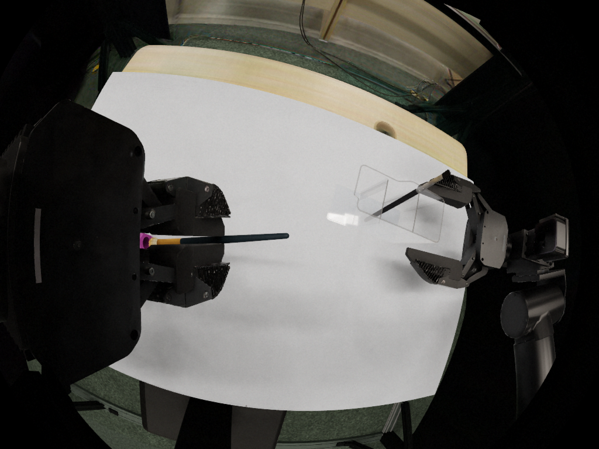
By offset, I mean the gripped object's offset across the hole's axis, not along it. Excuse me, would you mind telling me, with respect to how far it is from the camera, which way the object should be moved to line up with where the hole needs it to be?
Farther from the camera

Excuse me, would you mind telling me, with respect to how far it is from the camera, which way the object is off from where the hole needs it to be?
Too near the camera

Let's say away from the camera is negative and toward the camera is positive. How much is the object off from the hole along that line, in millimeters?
+3.6 mm
